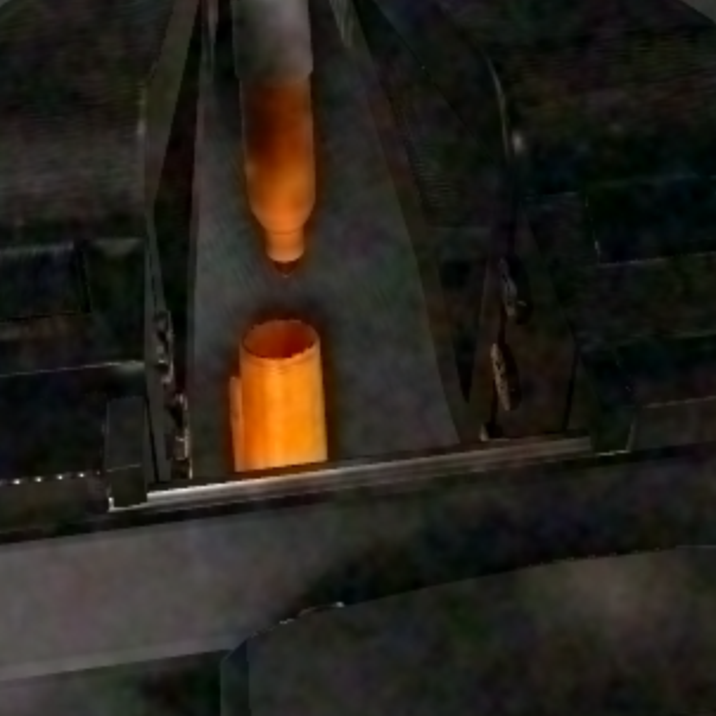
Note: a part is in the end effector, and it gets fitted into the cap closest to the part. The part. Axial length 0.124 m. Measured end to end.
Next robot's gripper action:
Swing the part's rear end 11° farther from the camera, pivoting on its leading end. Move the part 1.9 mm left and 2.9 mm closer to the camera. Then push it straight in.
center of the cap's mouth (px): [279, 338]
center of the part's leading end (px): [286, 275]
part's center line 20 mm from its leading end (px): [279, 166]

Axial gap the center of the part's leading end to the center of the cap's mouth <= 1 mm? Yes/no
no
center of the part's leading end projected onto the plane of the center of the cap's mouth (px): [290, 328]
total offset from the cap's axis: 3.5 mm
